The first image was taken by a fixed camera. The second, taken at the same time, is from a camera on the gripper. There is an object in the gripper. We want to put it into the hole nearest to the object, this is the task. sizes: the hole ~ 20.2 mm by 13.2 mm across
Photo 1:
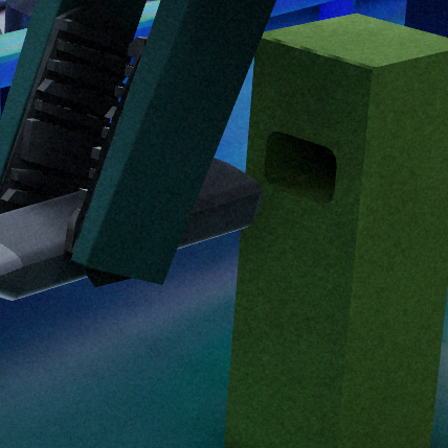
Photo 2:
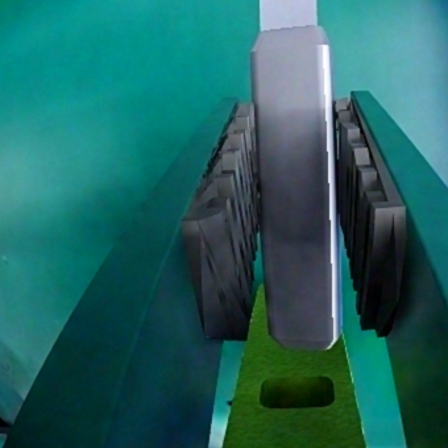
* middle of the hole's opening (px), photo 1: x=299, y=167
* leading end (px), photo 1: x=237, y=187
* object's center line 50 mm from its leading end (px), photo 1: x=69, y=237
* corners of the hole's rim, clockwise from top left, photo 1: x=267, y=127, x=338, y=150, x=332, y=208, x=262, y=184
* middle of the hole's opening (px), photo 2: x=297, y=391
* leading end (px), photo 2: x=306, y=341
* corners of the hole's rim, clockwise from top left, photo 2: x=262, y=377, x=332, y=375, x=336, y=406, x=258, y=408
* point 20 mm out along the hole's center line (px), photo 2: x=292, y=335
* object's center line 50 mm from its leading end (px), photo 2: x=296, y=145
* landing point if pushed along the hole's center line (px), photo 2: x=308, y=386
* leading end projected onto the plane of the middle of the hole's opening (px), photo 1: x=287, y=173
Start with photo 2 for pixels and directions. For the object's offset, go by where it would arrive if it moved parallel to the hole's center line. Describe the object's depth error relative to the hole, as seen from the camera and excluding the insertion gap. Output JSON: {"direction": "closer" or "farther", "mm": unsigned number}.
{"direction": "farther", "mm": 2.1}
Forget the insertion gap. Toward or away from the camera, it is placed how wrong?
Too far away from the camera
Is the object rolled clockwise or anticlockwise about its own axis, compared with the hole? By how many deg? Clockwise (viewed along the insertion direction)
clockwise, 11.2°
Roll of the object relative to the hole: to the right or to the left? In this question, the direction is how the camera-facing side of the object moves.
left
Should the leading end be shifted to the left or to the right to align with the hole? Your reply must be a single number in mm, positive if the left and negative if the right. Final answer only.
3.3
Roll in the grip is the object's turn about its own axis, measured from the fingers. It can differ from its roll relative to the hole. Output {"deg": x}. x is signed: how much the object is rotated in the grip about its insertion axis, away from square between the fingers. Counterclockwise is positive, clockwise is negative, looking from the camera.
{"deg": -10.4}
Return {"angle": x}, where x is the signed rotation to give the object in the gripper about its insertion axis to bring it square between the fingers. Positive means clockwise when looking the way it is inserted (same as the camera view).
{"angle": -10.4}
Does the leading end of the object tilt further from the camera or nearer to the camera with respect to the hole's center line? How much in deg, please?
nearer, 1.0°
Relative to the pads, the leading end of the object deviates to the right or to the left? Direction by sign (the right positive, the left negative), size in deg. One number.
-0.1
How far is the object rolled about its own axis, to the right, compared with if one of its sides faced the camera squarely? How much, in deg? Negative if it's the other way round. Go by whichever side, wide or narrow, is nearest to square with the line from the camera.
-11.7
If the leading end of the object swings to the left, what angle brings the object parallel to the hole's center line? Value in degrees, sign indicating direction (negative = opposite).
0.2
